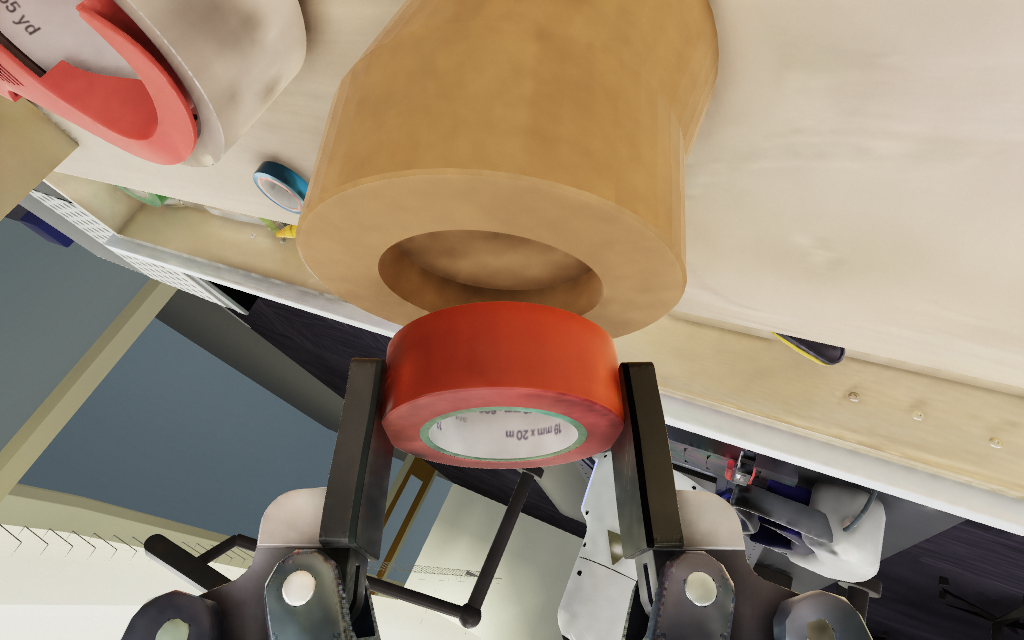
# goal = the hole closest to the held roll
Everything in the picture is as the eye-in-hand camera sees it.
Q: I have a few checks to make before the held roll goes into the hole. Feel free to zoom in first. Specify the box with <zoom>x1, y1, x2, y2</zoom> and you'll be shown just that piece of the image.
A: <zoom>210, 0, 720, 510</zoom>
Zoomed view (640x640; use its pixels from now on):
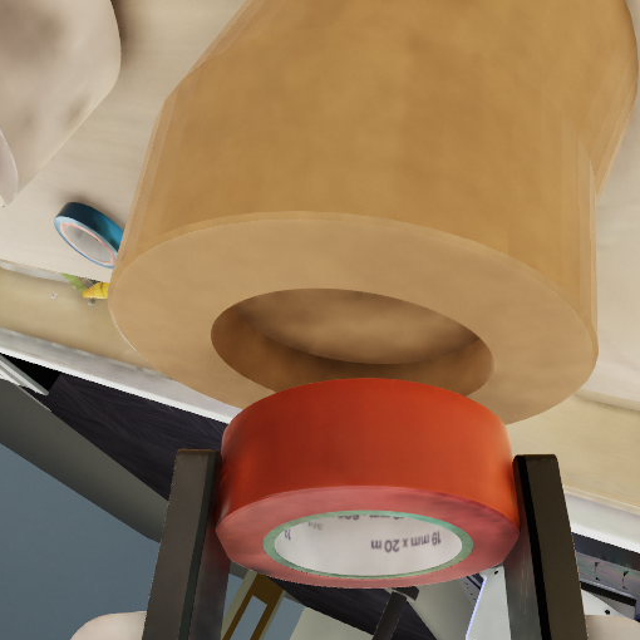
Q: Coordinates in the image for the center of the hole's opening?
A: (352, 360)
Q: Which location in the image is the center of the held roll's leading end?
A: (366, 450)
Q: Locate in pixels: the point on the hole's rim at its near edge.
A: (357, 289)
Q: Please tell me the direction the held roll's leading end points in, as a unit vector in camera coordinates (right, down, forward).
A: [-0.01, -0.86, 0.51]
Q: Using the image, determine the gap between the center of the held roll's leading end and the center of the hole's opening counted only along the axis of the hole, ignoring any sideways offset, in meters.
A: 0.017
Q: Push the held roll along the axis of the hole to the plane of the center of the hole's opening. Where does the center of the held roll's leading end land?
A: (375, 369)
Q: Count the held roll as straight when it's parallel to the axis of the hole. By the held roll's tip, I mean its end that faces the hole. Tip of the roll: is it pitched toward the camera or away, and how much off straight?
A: Away, 10°
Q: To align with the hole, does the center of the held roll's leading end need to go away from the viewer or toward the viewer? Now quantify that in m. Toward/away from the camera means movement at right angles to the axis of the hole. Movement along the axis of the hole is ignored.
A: 0.003 m toward
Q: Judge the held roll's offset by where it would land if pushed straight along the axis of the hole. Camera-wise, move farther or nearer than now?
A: Nearer
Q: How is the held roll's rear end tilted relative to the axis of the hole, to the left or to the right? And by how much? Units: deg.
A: 6° right
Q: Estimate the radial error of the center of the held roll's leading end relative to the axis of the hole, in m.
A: 0.006
